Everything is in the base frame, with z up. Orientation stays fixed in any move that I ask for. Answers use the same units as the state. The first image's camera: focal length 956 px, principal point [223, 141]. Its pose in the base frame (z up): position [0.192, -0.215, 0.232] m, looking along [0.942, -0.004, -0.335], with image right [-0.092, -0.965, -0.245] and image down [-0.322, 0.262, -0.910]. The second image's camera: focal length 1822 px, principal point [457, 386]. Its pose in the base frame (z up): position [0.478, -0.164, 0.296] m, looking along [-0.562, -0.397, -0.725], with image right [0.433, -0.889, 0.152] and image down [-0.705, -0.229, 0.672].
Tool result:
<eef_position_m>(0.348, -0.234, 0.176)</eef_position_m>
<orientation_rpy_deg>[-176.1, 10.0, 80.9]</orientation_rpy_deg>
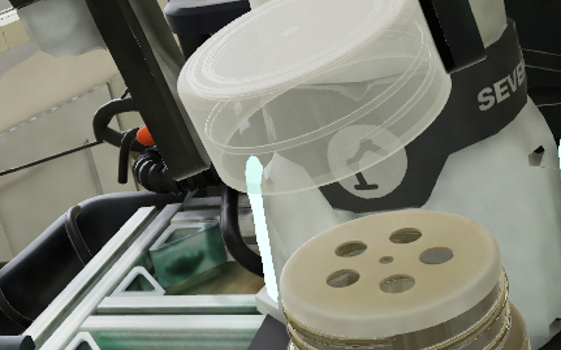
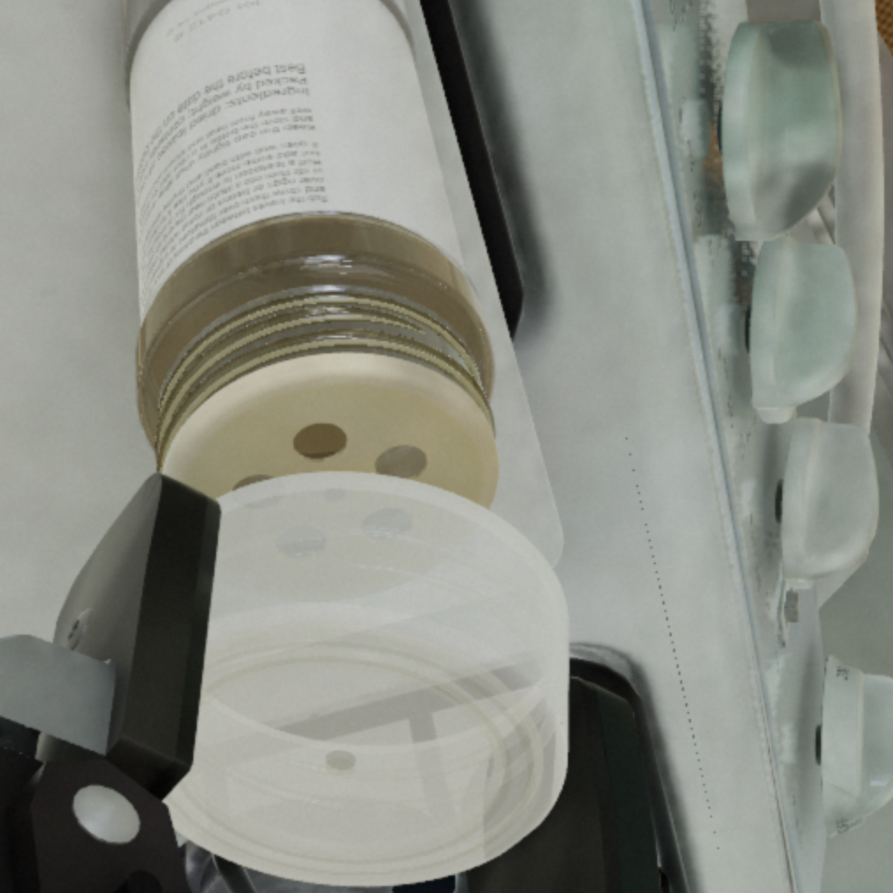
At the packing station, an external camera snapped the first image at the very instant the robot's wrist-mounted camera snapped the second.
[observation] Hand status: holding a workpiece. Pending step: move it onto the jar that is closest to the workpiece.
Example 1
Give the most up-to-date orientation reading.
[-176.1, 10.0, 80.9]

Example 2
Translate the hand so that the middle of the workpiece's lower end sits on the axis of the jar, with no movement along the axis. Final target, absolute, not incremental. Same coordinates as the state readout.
(0.341, -0.237, 0.176)
